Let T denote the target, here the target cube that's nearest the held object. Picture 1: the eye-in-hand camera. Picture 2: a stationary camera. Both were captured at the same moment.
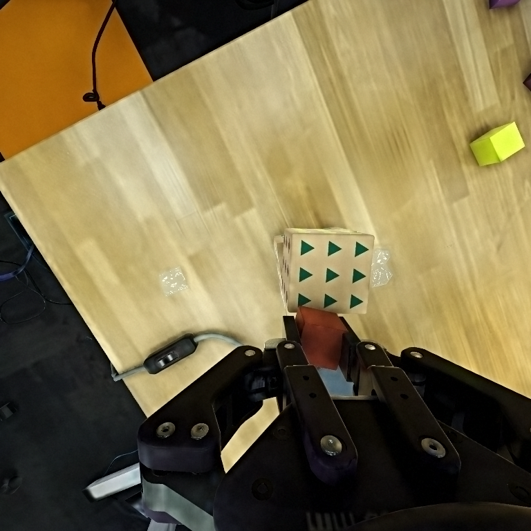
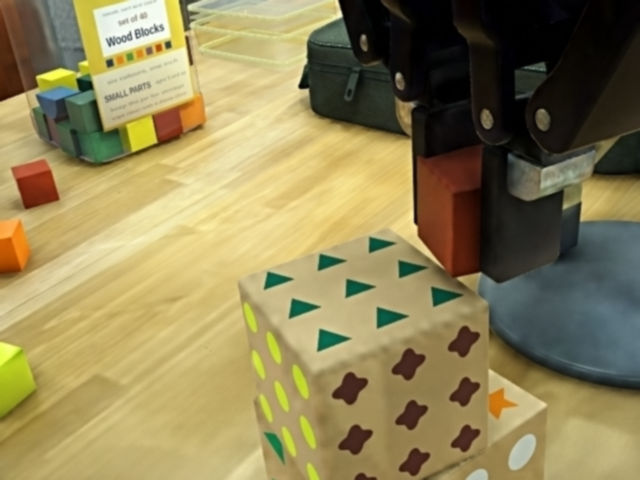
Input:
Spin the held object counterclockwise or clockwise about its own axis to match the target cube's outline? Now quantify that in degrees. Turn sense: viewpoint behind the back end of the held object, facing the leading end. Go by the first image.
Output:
11° counterclockwise
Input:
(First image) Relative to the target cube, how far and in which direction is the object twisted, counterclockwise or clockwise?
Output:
It's twisted 11° clockwise.
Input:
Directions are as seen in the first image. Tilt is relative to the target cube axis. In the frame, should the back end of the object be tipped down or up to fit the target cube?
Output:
up
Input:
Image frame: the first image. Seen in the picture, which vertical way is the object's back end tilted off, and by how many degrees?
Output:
Down, 2°
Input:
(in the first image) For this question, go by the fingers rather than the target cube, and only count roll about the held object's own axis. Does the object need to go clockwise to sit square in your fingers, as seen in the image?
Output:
No
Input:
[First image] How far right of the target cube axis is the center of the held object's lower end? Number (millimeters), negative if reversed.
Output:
-12
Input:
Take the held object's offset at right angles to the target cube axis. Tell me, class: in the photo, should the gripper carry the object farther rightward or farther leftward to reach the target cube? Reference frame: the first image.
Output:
It should carry it farther rightward.
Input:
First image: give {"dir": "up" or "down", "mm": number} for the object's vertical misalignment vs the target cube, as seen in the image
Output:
{"dir": "down", "mm": 32}
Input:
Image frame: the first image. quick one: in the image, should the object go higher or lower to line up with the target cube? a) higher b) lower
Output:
a
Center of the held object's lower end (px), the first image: [312, 326]
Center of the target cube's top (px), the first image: [330, 275]
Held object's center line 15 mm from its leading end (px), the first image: [317, 337]
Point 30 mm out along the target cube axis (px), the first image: [345, 288]
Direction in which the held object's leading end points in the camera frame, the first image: [0.00, -0.23, 0.97]
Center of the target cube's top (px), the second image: [356, 287]
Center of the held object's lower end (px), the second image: [474, 248]
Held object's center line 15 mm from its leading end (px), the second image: [476, 201]
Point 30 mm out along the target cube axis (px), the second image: [347, 192]
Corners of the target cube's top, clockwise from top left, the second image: [235, 276], [388, 224], [490, 300], [313, 370]
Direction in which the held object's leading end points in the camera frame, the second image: [0.07, 0.87, 0.49]
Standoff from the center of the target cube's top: 7 mm
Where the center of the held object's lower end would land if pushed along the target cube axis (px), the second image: [474, 269]
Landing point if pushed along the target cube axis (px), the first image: [310, 322]
